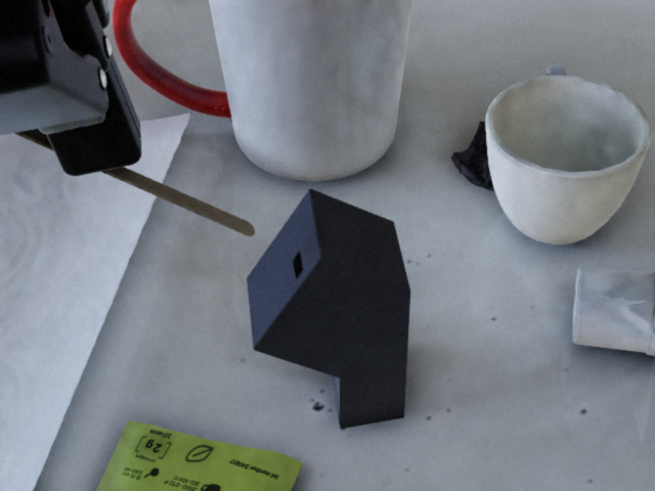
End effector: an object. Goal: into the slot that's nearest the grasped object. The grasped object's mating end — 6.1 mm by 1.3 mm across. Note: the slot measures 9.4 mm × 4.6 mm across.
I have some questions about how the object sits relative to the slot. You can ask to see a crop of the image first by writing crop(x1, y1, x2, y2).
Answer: crop(110, 140, 340, 370)
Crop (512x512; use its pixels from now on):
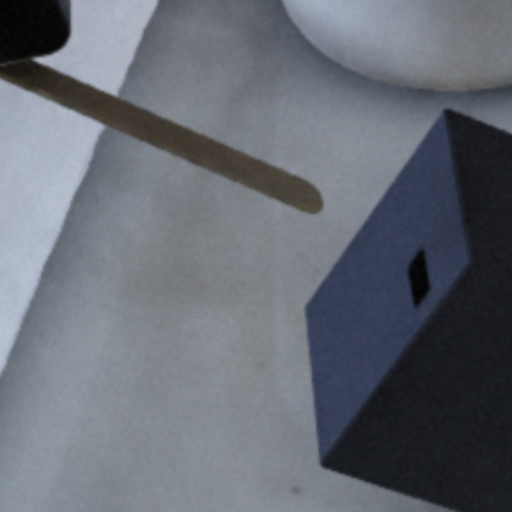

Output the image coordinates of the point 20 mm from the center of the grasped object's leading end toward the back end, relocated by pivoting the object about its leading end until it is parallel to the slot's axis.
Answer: [191, 154]

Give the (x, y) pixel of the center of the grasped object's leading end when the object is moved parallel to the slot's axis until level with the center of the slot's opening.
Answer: [431, 244]

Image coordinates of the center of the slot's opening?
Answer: [418, 278]

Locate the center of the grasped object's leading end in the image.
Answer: [320, 202]

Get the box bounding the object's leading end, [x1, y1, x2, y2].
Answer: [315, 186, 325, 218]

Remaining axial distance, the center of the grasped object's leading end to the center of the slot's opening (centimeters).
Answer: 1.8 cm

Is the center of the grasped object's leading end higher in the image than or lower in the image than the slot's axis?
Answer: higher

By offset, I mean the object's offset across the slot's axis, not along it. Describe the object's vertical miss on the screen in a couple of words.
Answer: Too far up

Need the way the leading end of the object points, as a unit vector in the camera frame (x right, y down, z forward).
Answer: [0.75, 0.34, 0.56]

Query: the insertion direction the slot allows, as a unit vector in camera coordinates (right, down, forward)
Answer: [0.85, 0.32, 0.41]

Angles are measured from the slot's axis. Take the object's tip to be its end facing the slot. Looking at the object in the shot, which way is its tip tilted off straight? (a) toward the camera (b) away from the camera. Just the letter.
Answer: b

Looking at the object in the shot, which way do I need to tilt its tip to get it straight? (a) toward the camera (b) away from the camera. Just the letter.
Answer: a
